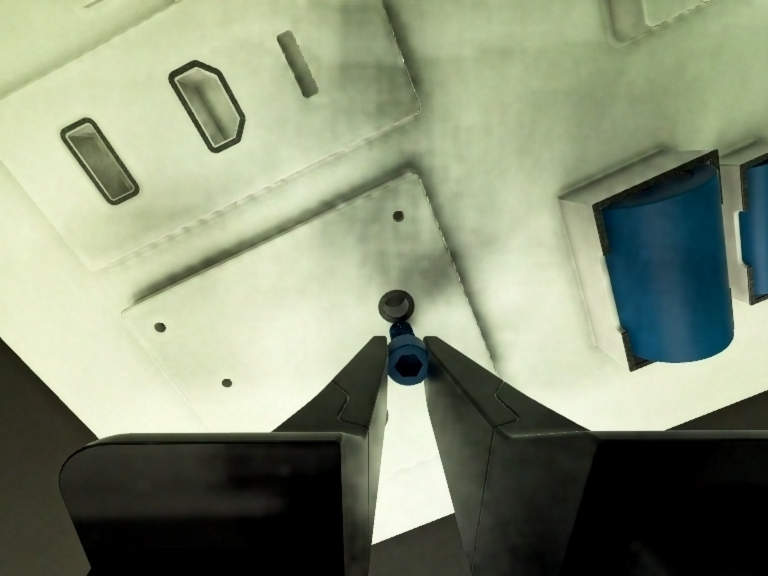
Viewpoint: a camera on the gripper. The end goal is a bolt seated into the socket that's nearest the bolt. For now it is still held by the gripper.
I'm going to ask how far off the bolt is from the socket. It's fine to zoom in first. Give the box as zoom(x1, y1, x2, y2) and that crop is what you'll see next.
zoom(350, 250, 500, 400)
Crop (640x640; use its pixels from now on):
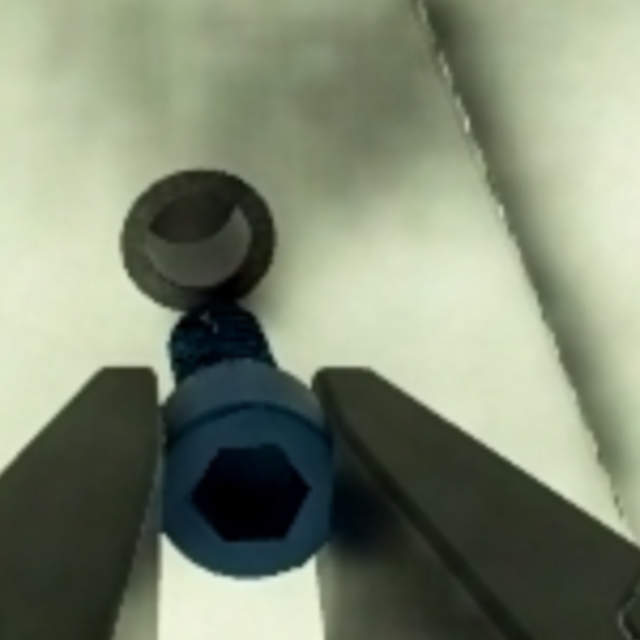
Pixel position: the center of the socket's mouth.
(198, 242)
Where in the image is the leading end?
(216, 345)
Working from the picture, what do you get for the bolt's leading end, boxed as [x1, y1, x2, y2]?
[167, 298, 265, 391]
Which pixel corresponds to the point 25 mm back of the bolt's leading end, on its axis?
(242, 467)
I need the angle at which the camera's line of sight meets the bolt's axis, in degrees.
20 deg
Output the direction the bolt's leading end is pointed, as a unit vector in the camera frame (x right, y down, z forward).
[-0.02, -0.21, 0.98]
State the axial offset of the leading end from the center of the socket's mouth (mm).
2.1 mm
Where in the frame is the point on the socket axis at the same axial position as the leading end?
(201, 252)
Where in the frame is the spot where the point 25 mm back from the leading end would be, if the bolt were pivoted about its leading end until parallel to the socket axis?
(259, 511)
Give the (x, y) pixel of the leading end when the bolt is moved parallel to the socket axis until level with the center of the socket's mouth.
(213, 334)
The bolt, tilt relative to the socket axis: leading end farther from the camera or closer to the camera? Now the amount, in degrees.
Farther, 8 deg
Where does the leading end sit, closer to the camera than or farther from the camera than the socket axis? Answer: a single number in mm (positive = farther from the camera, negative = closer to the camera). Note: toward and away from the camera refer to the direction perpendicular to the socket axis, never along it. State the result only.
8.6
